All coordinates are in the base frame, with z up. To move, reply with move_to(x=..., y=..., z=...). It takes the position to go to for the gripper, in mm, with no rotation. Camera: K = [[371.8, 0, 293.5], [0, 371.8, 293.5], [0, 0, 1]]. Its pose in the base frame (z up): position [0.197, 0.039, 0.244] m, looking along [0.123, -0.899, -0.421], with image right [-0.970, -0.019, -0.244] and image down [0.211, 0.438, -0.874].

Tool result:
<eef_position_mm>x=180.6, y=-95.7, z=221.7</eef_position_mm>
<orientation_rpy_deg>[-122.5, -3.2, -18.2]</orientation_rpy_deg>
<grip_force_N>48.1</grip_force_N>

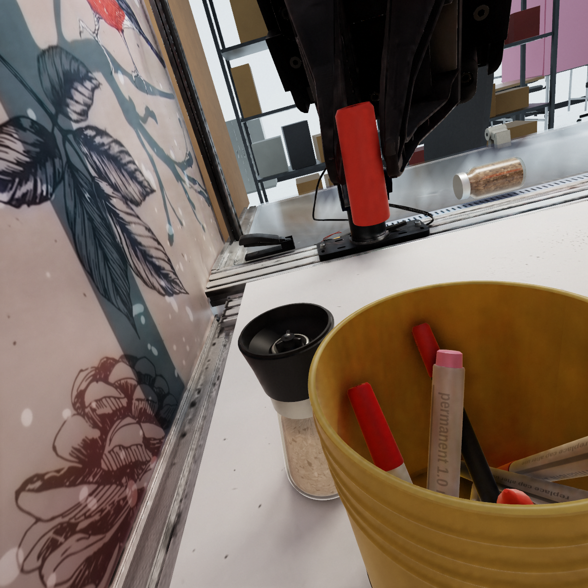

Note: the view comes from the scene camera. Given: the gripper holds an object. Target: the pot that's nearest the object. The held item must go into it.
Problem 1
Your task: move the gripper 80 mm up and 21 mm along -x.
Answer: move_to(x=159.6, y=-95.7, z=301.7)
